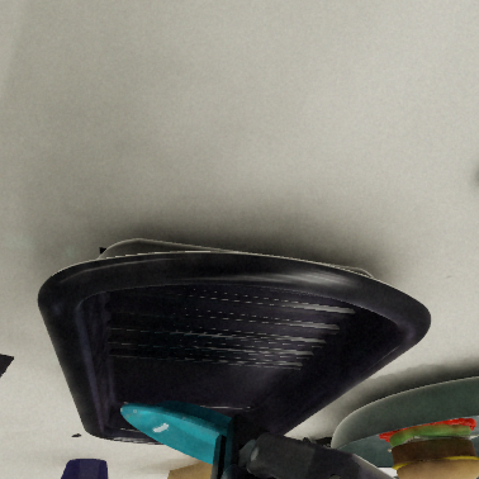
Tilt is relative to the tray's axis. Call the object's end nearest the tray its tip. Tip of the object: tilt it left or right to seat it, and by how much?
Left by 21°

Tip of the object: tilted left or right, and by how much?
Right by 21°
